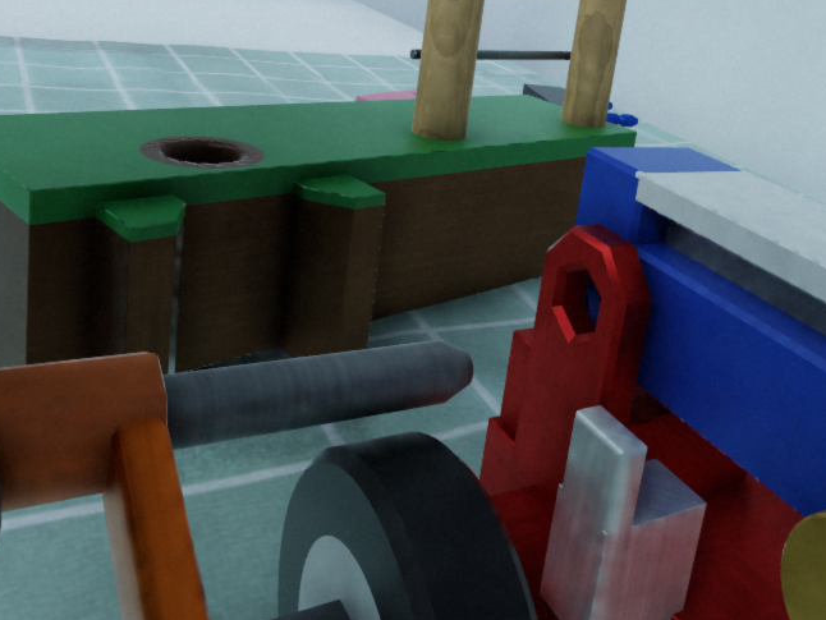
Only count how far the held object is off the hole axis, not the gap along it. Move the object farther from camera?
No
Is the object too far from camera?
Yes
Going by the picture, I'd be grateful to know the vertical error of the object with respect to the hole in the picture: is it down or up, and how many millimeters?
Down, 6.4 mm
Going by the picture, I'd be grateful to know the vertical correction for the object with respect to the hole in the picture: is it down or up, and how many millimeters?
Up, 6.4 mm
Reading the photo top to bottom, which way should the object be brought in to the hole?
Toward the top
